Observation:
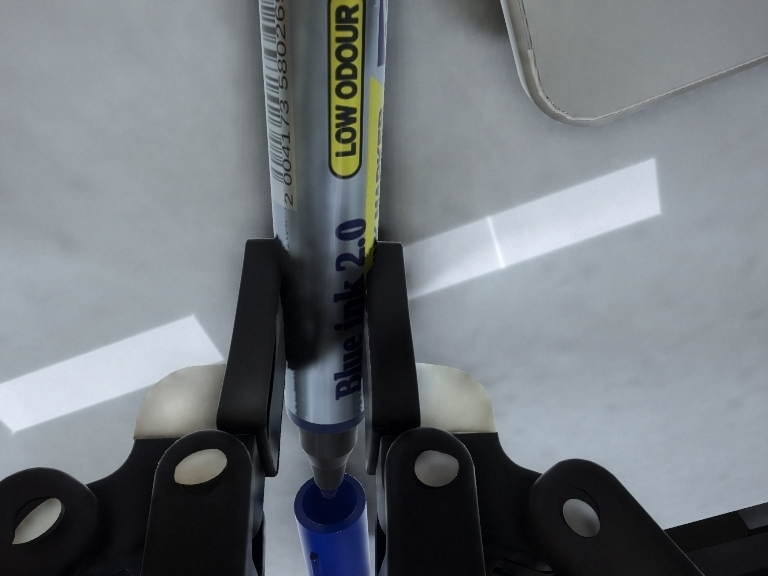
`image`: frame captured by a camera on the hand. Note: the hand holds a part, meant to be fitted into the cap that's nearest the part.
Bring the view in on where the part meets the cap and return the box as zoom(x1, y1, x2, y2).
zoom(260, 430, 390, 560)
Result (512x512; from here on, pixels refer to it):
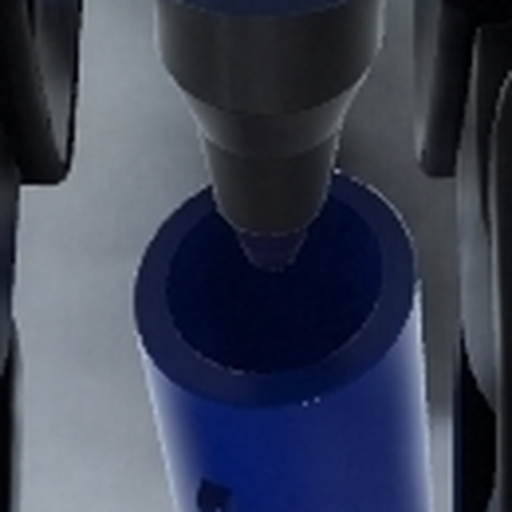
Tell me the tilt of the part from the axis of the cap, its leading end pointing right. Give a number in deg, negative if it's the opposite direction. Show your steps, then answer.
Leading end at (271, 264)
20 mm back along its center line: (269, 38)
If it were straight, that would be at (241, 41)
The difference has a component of 28.8 px right
At about 17.58 px/mm, that's 28.8 / 17.58 = 1.6 mm
Its tail end leans asin(1.6 / 20) = 5° that way, so its leading end points left
Answer: -5
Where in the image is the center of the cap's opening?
(274, 276)
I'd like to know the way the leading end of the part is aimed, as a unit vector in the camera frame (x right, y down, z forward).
[-0.05, 0.85, 0.53]
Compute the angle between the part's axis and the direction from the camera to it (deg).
38
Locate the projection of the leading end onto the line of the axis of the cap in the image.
(273, 266)
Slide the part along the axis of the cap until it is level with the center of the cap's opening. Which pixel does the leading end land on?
(273, 274)
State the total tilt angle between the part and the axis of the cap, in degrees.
5
